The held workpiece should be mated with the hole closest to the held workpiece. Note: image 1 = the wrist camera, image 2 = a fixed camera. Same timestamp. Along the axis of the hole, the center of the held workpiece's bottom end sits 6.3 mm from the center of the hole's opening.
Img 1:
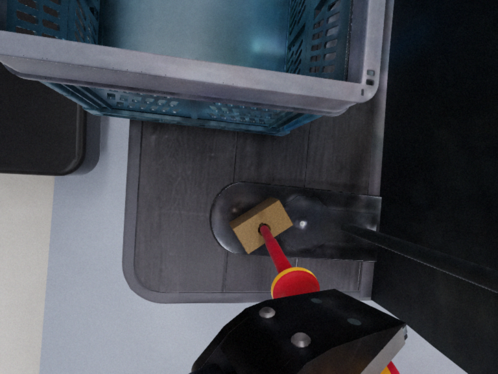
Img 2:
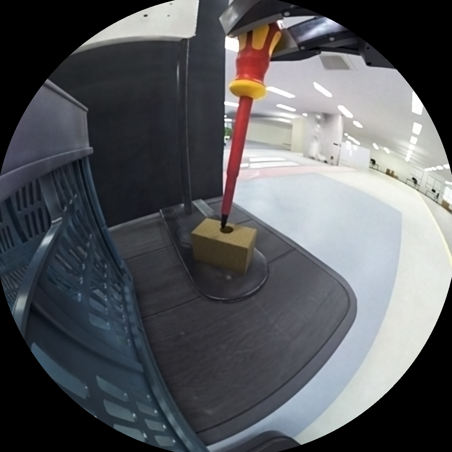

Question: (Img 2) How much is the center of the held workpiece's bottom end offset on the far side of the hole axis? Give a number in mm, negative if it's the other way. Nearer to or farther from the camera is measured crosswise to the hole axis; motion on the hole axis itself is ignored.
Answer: -8.2
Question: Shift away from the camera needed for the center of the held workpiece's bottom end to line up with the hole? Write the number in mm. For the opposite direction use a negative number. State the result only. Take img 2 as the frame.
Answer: 8.2
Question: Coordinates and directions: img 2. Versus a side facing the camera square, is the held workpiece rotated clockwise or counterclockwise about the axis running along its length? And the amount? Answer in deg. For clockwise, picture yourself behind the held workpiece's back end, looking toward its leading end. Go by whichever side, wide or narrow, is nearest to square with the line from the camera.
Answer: Unclear from this view: somewhere between 46° clockwise and 4° counterclockwise. I'd look again from closer, or from another side.
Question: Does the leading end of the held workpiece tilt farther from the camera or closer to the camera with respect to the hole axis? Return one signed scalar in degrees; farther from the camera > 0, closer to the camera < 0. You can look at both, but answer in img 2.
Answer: -2
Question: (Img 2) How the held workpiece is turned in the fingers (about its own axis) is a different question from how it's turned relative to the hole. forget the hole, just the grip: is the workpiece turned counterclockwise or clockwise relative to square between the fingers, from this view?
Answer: counterclockwise
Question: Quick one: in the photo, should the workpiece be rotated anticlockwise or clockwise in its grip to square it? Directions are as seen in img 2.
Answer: It should be rotated clockwise in its grip.
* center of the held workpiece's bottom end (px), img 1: (261, 223)
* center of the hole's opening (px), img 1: (264, 230)
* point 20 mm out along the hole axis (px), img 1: (269, 234)
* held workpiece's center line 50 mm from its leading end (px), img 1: (271, 245)
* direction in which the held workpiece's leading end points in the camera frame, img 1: [-0.12, -0.19, 0.97]
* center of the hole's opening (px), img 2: (226, 229)
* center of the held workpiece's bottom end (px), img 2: (222, 228)
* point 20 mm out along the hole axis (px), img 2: (226, 209)
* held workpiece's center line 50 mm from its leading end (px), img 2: (233, 169)
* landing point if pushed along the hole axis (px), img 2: (222, 234)
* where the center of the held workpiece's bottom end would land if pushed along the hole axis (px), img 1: (259, 222)
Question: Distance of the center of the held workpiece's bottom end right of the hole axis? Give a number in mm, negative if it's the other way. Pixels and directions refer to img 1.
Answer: -4.7
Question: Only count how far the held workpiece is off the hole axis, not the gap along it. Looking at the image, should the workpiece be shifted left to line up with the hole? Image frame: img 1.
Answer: No
